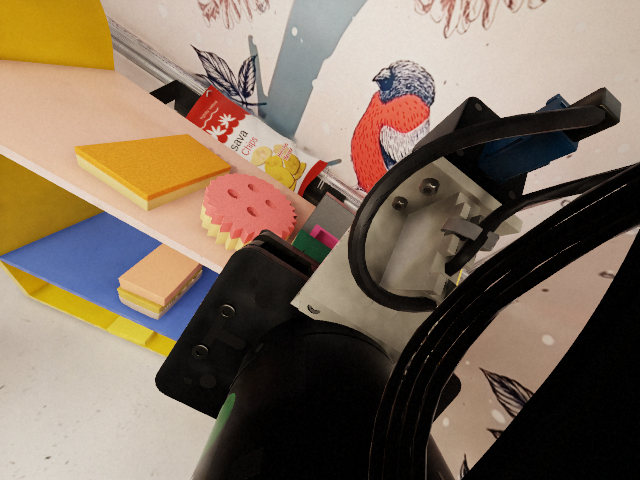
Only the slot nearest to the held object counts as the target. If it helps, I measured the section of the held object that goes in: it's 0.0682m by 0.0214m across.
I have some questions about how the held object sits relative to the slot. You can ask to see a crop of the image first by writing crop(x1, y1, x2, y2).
crop(230, 170, 400, 340)
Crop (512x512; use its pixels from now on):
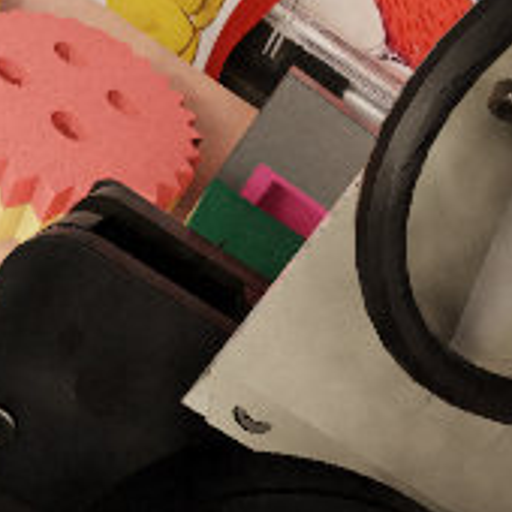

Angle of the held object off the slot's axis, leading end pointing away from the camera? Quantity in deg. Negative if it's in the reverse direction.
0
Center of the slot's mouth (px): (326, 249)
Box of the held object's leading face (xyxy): [186, 175, 352, 305]
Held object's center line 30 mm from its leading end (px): (265, 272)
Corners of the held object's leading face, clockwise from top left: (214, 175), (352, 267), (322, 305), (186, 217)
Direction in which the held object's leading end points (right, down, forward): [0.05, -0.31, 0.95]
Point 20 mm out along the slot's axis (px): (326, 268)
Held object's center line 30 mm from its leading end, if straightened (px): (262, 272)
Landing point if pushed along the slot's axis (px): (270, 241)
